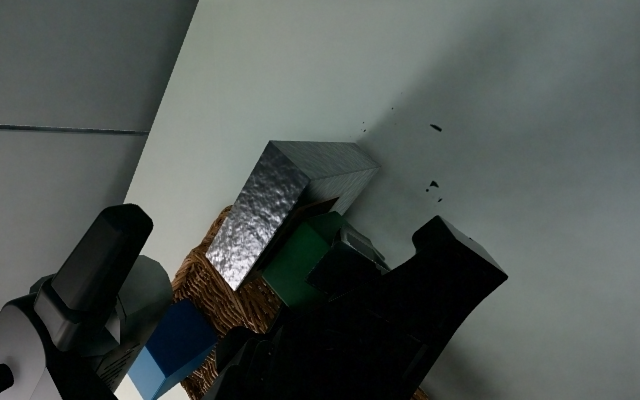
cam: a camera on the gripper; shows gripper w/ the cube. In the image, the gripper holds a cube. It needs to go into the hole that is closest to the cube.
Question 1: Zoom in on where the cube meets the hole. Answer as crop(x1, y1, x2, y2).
crop(200, 160, 360, 320)
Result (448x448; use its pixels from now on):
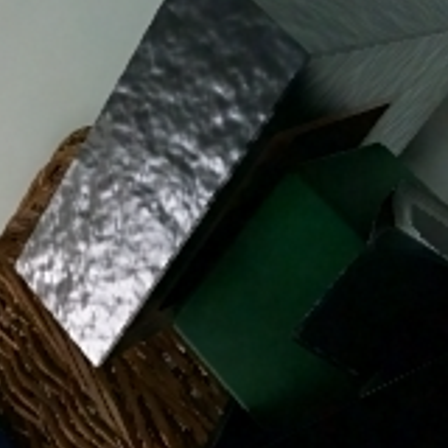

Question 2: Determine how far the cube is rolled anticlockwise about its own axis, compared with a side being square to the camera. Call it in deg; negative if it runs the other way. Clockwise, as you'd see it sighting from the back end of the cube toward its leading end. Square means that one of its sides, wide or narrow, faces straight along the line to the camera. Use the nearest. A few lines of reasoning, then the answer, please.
Across its leading end, its midline runs from [224, 291] to [341, 149]
Square to the camera, that would run from [204, 296] to [353, 152]
So it's rolled about 28° anticlockwise
Answer: 28

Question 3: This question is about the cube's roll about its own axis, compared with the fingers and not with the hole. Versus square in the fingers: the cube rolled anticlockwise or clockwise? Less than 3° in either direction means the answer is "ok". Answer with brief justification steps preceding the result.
Across its leading end, its midline runs from [224, 291] to [341, 149]
Square in the fingers, that would run from [225, 291] to [340, 149]
So it's rolled about 1° clockwise
Answer: ok

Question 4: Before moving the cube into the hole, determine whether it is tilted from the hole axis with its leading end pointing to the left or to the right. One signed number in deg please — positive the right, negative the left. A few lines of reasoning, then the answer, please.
Leading end at [280, 223]
10 mm back along its center line: [308, 253]
If it were straight, that would be at [308, 253]
The difference has a component of 0.2 px to the left
At about 4.25 px/mm, that's 0.2 / 4.25 = 0.0 mm
Its back end leans asin(0.0 / 10) = 0° that way
Answer: 0

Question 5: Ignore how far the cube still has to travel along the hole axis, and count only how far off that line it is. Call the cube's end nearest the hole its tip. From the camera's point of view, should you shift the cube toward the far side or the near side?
The near side

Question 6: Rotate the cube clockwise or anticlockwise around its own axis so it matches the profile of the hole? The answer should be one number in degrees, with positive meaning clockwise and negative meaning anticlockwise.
-7

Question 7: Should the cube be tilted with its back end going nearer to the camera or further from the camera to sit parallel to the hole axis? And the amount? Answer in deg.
0°

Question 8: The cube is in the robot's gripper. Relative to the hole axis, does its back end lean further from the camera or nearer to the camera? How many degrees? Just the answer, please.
0°
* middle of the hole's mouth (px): [281, 201]
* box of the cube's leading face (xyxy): [164, 138, 380, 321]
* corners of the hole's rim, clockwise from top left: [275, 142], [393, 101], [285, 242], [154, 314]
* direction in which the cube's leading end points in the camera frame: [-0.69, -0.67, 0.26]
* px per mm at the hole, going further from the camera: 1.0
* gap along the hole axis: 1.2 mm
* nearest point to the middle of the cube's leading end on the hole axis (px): [284, 204]
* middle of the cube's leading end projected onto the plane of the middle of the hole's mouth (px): [277, 220]
